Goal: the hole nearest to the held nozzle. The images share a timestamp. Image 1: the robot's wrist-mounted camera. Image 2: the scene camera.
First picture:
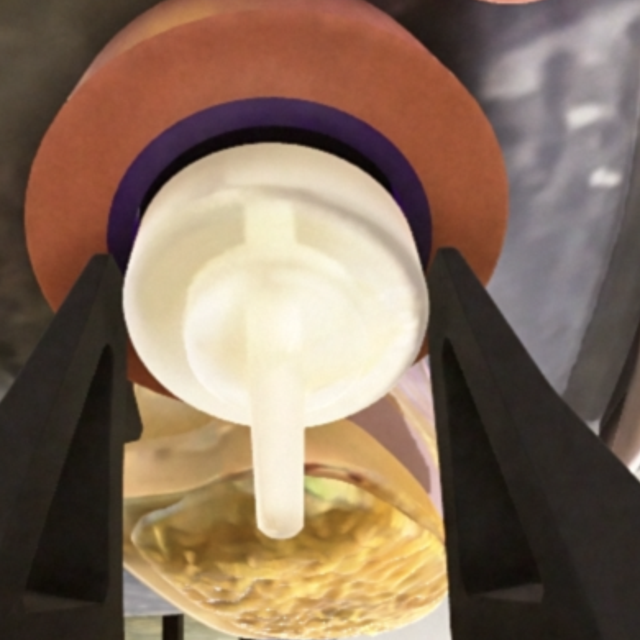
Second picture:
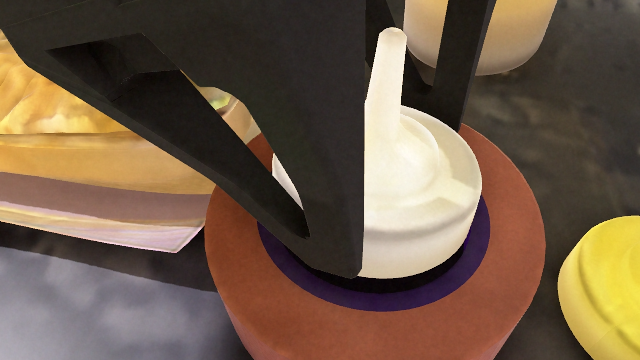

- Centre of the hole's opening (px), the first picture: (272, 260)
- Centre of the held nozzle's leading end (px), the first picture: (275, 273)
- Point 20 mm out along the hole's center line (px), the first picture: (281, 330)
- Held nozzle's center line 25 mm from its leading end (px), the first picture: (276, 368)
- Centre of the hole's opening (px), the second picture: (370, 208)
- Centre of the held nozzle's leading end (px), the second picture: (370, 200)
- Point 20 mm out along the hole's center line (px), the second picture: (373, 163)
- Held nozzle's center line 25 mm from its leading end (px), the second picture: (379, 136)
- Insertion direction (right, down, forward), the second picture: [0.04, 0.64, 0.77]
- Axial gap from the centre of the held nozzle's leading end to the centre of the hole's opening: 4.2 mm
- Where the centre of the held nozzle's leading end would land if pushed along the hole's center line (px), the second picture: (369, 208)
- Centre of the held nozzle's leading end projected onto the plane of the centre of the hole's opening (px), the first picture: (274, 260)
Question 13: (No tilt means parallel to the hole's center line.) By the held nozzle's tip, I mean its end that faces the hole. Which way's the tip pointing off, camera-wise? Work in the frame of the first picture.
Away from the camera.
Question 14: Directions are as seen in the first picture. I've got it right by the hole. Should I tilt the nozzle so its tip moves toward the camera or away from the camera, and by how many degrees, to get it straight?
Tip toward the camera, 2°
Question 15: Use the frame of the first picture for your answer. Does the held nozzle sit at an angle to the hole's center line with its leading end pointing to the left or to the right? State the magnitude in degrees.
4° right
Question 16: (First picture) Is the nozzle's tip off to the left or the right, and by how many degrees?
The right, 4°
